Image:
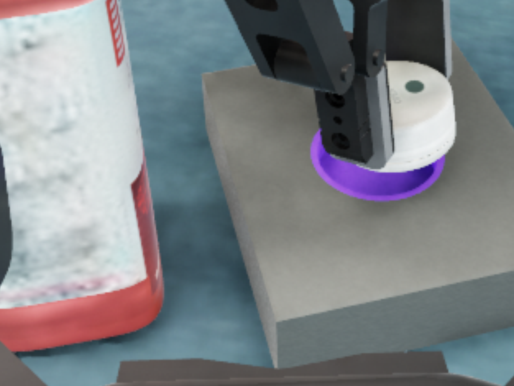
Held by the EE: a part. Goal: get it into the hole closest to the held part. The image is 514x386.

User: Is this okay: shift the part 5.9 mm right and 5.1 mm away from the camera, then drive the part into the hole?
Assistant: Not yet. That move goes the wrong way. Tilt the part's rear end 8 degrees right and 4 degrees toward the camera, pivoting on its bottom. Shift the part 5.9 mm left and 5.1 mm away from the camera. Then slide it straight in.
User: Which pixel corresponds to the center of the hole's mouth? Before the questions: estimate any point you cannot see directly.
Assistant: (377, 152)
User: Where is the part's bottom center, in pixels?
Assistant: (395, 134)
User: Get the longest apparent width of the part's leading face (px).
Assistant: 119 px
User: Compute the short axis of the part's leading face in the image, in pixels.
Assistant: 72 px
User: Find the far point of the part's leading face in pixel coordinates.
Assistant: (398, 100)
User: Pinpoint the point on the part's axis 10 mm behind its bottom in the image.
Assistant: (392, 111)
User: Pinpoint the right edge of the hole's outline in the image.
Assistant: (437, 157)
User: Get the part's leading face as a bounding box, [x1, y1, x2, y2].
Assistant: [336, 100, 455, 172]
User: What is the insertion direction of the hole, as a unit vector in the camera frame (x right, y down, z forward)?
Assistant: [0.03, 0.79, 0.61]
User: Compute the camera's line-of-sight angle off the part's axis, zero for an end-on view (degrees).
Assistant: 52 degrees
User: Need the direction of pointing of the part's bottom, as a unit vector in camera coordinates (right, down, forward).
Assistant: [0.16, 0.84, 0.52]
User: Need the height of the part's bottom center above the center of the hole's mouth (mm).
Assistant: 13.7 mm
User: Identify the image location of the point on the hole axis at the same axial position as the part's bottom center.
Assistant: (378, 123)
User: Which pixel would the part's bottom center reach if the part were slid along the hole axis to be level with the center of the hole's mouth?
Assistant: (393, 163)
